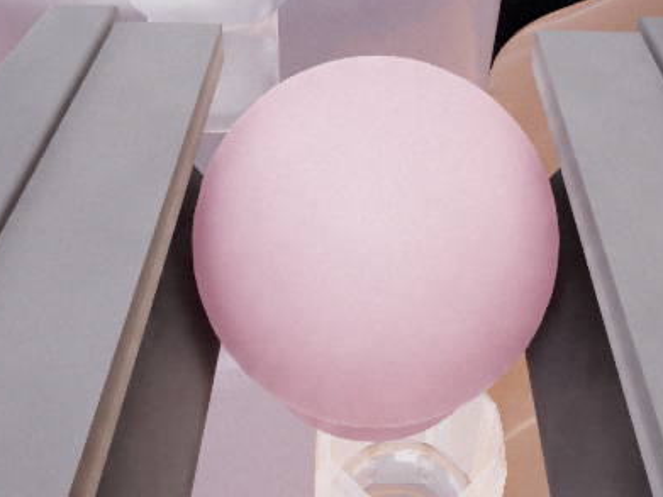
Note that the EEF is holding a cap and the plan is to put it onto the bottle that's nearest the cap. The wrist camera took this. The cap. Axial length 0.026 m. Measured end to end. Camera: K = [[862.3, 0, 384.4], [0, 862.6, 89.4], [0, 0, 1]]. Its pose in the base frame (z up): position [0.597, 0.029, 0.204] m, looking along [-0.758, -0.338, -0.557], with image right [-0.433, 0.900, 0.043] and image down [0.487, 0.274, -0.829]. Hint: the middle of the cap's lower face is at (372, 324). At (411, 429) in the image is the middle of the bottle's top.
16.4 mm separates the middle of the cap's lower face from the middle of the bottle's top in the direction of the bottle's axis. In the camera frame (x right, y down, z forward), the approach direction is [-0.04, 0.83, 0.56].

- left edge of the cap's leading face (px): (255, 314)
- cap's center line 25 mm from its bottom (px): (380, 124)
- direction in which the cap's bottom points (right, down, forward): [-0.03, 0.68, 0.73]
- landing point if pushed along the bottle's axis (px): (366, 445)

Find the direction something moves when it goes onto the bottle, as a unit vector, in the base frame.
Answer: [0.00, 0.00, -1.00]

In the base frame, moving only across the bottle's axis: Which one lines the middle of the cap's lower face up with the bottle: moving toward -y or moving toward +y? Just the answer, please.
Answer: +y

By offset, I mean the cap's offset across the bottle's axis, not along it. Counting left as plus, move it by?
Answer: -4 mm

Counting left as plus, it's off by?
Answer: 4 mm

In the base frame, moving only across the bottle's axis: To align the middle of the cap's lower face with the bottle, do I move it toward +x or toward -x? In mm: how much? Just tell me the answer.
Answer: -x, 3 mm

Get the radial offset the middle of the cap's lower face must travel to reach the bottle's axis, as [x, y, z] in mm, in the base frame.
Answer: [-3.4, 3.0, 0.0]

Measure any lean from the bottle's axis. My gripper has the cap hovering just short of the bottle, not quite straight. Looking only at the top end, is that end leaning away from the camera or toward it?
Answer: Toward the camera.

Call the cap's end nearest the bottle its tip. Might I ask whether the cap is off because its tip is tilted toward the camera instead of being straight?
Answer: No

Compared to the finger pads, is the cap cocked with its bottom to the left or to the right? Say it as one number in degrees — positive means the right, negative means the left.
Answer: -0.3

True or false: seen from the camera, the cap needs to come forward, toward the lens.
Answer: False

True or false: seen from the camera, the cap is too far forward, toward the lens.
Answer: True
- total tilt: 13.1 degrees
